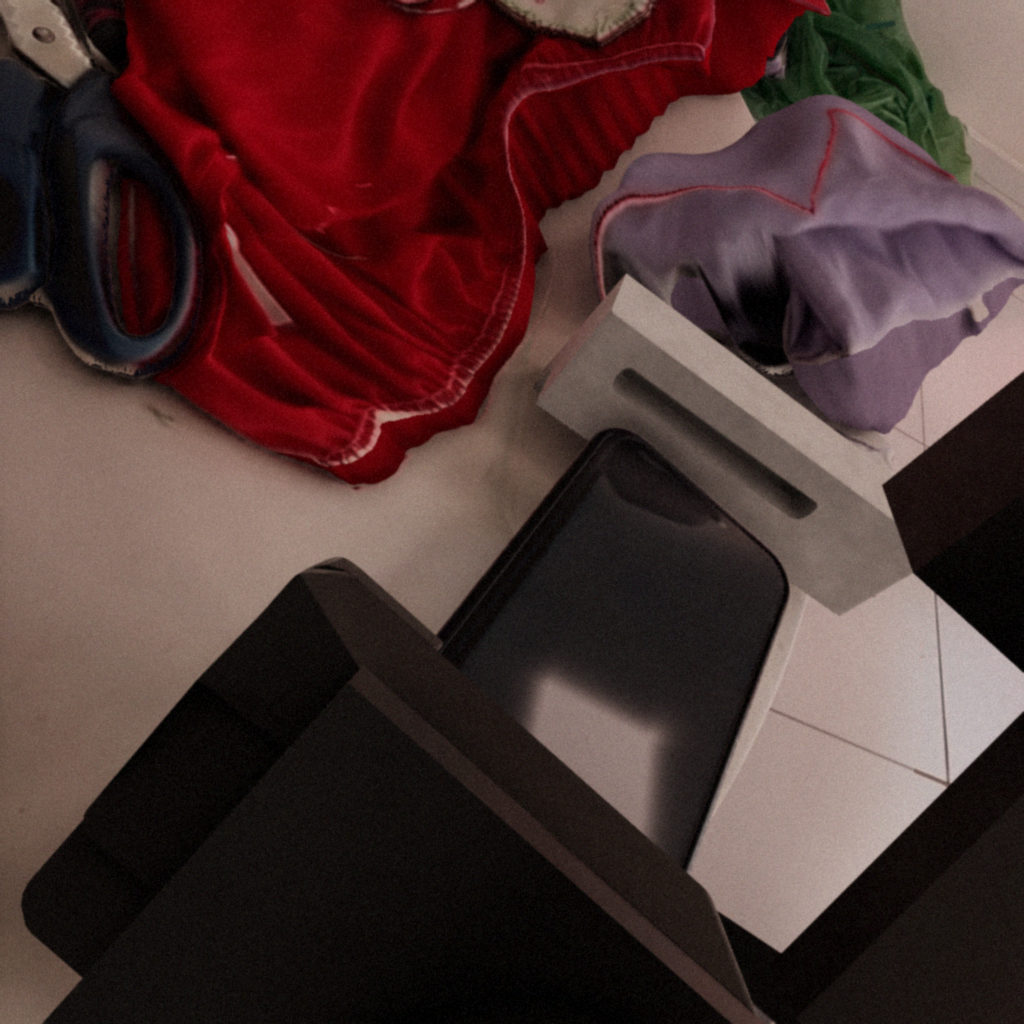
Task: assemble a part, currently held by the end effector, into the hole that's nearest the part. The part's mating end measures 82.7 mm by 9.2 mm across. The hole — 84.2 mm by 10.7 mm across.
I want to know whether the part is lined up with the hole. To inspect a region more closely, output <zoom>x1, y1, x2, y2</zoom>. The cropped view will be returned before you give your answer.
<zoom>380, 280, 990, 890</zoom>
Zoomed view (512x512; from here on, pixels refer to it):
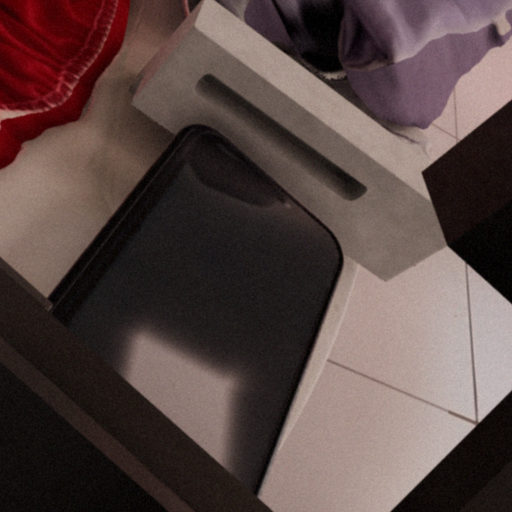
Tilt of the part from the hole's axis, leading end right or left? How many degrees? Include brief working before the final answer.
Leading end at [269, 182]
50 mm back along its center line: [224, 264]
If it were straight, that would be at [257, 272]
The difference has a component of 33.5 px left
At about 2.96 px/mm, that's 33.5 / 2.96 = 11.3 mm
Its back end leans asin(11.3 / 50) = 13° that way, so its leading end points right
So: 13° right
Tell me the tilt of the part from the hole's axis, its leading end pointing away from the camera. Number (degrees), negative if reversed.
0
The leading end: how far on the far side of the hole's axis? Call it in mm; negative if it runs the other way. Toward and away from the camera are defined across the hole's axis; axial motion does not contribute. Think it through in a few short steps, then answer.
Leading end at [269, 182], hole at [281, 140]
Gap along the axis ≈ 14.6 mm
Pushed straight in, it lands at [272, 161]
Its miss has a component of 22.0 px away from the camera
Scale that way ≈ 1.99 px/mm
Offset = 22.0 / 1.99 = 11.1 mm
So: 11.1
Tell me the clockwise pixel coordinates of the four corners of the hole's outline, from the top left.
[206, 71], [370, 189], [350, 204], [190, 89]
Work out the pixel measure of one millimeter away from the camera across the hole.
2.1
